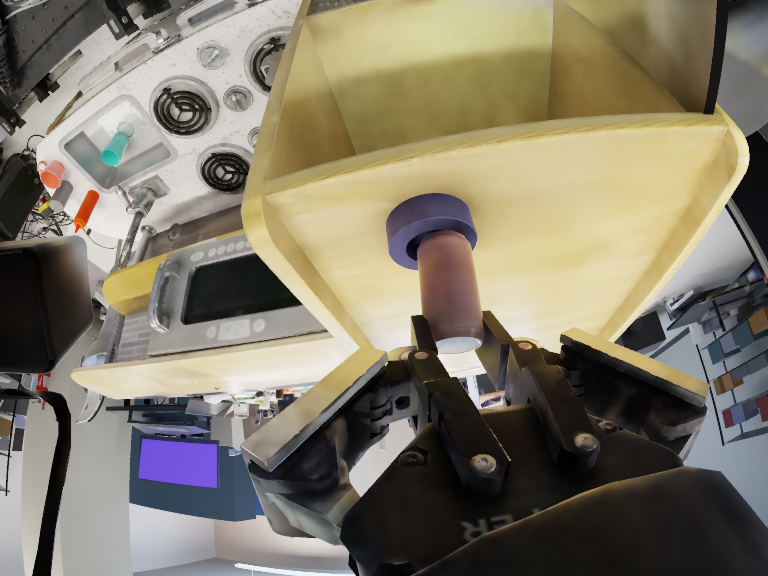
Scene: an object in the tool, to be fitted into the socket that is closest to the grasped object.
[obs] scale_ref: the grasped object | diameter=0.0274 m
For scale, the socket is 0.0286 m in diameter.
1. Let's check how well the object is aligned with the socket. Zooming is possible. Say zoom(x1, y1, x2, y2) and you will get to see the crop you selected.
zoom(350, 180, 530, 360)
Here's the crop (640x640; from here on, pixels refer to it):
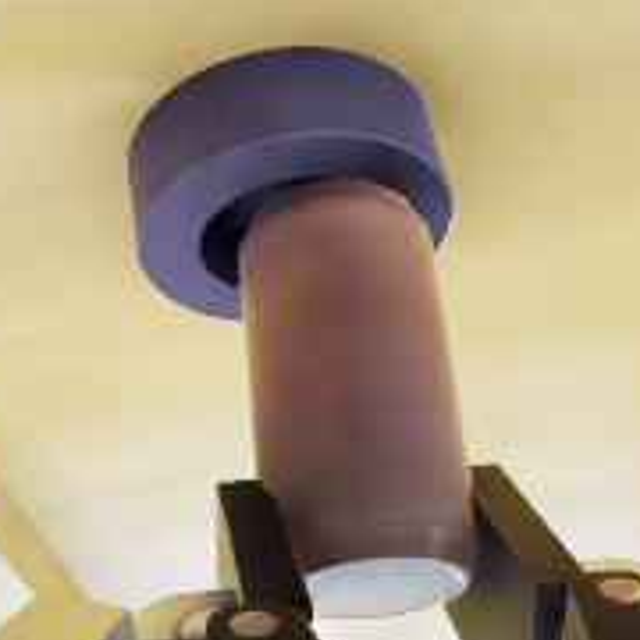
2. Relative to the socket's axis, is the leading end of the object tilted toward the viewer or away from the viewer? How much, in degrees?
0°
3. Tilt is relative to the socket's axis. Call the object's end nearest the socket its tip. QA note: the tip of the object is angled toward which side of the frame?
Right
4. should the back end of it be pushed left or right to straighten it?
right
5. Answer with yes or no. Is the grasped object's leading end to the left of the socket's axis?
no
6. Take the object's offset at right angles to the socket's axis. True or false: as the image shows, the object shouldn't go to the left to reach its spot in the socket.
False
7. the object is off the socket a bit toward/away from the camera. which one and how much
toward, 1.9 mm
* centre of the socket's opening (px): (297, 238)
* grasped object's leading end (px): (331, 229)
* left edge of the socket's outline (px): (200, 258)
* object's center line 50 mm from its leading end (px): (372, 559)
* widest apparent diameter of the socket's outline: 197 px
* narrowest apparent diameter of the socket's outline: 112 px
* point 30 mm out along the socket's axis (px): (332, 421)
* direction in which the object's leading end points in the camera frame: [-0.02, -0.88, 0.48]
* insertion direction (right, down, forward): [-0.09, -0.87, 0.49]
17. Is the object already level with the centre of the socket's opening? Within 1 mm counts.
yes
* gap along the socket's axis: 1.0 mm
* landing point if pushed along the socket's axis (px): (330, 223)
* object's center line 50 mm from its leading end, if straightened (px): (397, 555)
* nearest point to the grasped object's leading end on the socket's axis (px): (298, 243)
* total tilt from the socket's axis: 4°
